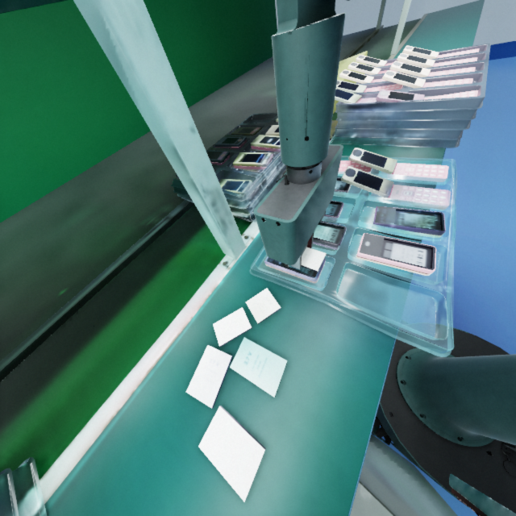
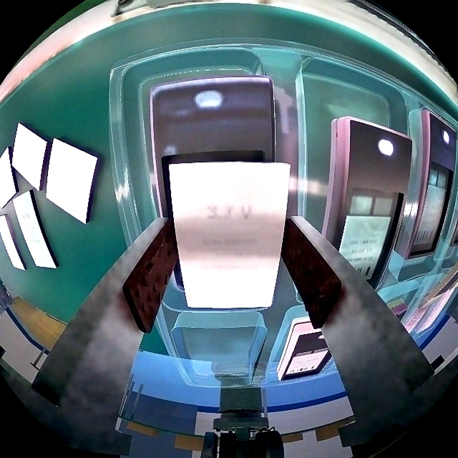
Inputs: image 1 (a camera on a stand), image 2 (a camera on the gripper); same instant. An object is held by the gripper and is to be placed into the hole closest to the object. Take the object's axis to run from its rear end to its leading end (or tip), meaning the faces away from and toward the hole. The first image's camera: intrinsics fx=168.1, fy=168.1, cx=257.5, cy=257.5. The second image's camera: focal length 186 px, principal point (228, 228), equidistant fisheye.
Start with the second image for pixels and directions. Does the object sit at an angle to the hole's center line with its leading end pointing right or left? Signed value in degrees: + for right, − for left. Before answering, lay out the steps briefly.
Leading end at (229, 244)
10 mm back along its center line: (229, 258)
If it were straight, that would be at (229, 257)
The difference has a component of 1.0 px right
At about 2.74 px/mm, that's 1.0 / 2.74 = 0.4 mm
Its rear end leans asin(0.4 / 10) = 2° that way, so its leading end points left
So: -2
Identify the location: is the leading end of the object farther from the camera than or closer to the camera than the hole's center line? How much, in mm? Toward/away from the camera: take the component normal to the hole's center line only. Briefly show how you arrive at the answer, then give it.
The second image: leading end at (229, 244), hole at (216, 229)
The first image: leading end at (303, 257), hole at (301, 261)
Let g be the gap along the axis, d the offset away from the second image's camera, and s the offset to the right in the second image
s ≈ 6.6 mm
In the second image it looks 4.9 mm out along the axis: 0.41 g + 0.91 d - 0.09 s = 4.9
In the first image it looks 8.4 mm out along the axis: 0.54 g - 0.46 d + 0.71 s = 8.4
Solving: g = 8.7 mm, d = 2.1 mm
So: farther, 2.1 mm
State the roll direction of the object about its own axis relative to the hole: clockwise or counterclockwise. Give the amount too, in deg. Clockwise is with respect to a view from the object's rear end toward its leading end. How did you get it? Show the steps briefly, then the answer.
Across its leading end, its midline runs from (180, 244) to (278, 244)
Matched to the hole, that would run from (180, 246) to (278, 242)
So it's rolled about 2° clockwise
So: clockwise, 2 degrees
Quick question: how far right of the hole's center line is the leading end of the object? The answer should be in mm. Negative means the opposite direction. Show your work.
Leading end at (229, 244), hole at (216, 229)
Gap along the axis ≈ 8.7 mm
Pushed straight in, it lands at (230, 235)
Its miss has a component of 14.7 px right
Scale that way ≈ 2.21 px/mm
Offset = 14.7 / 2.21 = 6.7 mm
So: 6.7
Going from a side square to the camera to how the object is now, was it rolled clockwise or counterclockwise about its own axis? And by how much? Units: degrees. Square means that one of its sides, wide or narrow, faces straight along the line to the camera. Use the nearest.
clockwise, 1 degree
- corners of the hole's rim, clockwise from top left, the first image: (289, 247), (323, 258), (315, 277), (279, 265)
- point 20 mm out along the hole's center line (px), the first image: (300, 255)
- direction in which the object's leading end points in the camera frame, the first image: [0.20, 0.58, 0.79]
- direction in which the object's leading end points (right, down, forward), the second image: [-0.01, -0.41, 0.91]
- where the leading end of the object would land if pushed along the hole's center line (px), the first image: (304, 259)
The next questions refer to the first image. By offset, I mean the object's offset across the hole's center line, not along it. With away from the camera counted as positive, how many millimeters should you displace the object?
-4.5 mm
